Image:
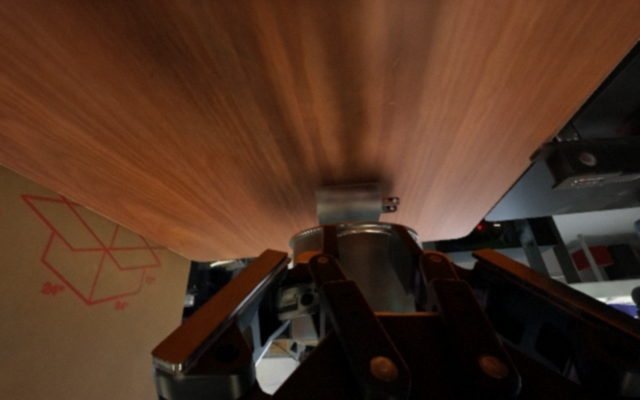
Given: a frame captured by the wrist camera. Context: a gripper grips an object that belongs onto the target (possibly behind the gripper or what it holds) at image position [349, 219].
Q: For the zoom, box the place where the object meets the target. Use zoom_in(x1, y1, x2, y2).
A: zoom_in(260, 160, 440, 340)
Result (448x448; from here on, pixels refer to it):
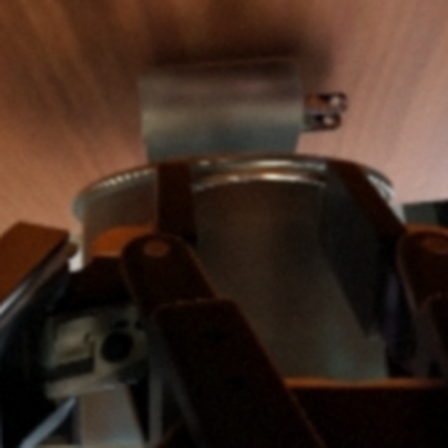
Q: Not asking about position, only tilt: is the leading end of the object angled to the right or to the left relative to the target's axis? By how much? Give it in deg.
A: right, 2°
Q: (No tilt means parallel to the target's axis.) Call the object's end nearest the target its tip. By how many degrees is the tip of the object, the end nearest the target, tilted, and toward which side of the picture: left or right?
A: 2° to the right
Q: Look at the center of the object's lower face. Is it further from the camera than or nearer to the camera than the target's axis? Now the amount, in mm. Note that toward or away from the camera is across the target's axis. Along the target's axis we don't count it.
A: further, 6 mm
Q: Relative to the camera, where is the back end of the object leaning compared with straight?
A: Away from the camera
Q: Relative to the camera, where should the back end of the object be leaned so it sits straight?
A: Toward the camera
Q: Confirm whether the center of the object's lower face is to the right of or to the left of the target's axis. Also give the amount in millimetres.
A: 0 mm
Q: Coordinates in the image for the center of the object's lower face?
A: [229, 202]
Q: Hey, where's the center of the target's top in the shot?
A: [221, 148]
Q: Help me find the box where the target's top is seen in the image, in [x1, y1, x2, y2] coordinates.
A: [140, 122, 305, 172]
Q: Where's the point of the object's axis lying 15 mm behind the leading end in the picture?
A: [232, 251]
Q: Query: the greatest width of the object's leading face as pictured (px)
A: 321 px
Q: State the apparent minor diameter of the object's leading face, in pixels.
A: 84 px
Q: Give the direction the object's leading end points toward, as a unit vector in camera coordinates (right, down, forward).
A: [-0.03, -0.92, 0.39]
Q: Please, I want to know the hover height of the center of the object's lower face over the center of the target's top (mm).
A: 15 mm
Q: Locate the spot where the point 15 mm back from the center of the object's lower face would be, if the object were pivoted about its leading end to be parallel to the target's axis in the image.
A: [234, 250]
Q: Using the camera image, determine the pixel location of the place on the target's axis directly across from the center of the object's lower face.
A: [226, 195]
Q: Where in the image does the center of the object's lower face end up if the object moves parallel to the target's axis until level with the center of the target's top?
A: [224, 156]
